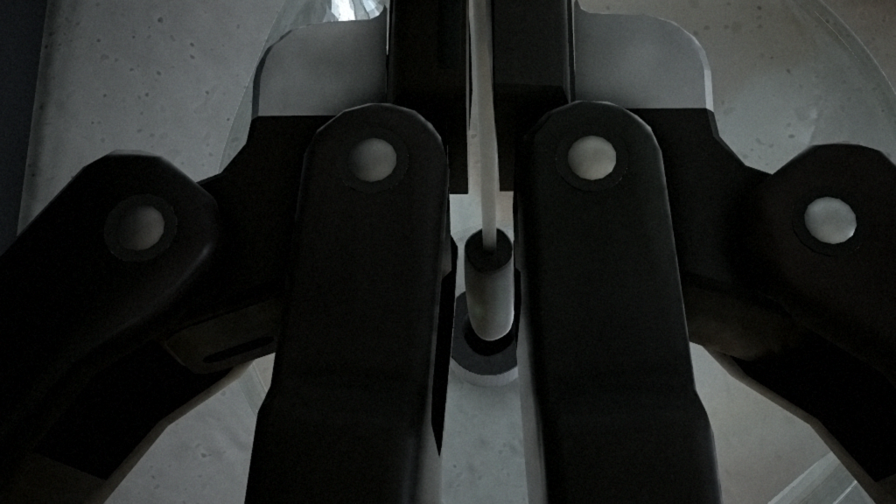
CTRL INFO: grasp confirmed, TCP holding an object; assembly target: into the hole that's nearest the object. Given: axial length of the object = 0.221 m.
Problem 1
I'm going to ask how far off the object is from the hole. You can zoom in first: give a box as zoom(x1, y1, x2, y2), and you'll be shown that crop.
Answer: zoom(420, 290, 550, 420)
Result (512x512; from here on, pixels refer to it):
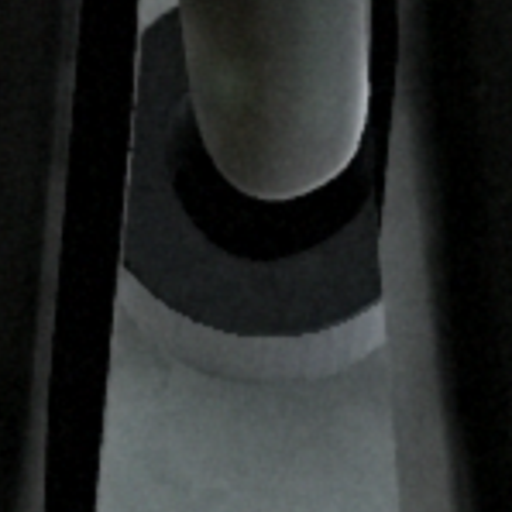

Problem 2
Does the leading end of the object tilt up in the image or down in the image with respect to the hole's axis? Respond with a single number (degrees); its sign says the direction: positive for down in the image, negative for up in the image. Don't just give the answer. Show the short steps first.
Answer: Leading end at (279, 123)
30 mm back along its center line: (277, 32)
If it were straight, that would be at (284, 37)
The difference has a component of 4.6 px up in the image
At about 14.55 px/mm, that's 4.6 / 14.55 = 0.3 mm
Its tail end leans asin(0.3 / 30) = 1° that way, so its leading end points down in the image
Answer: 1

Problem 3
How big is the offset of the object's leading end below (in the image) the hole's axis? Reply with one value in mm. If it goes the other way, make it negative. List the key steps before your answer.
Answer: Leading end at (279, 123), hole at (270, 155)
Gap along the axis ≈ 27.8 mm
Pushed straight in, it lands at (276, 189)
Its miss has a component of 34.5 px down in the image
Scale that way ≈ 12.18 px/mm
Offset = 34.5 / 12.18 = 2.8 mm
Answer: 2.8
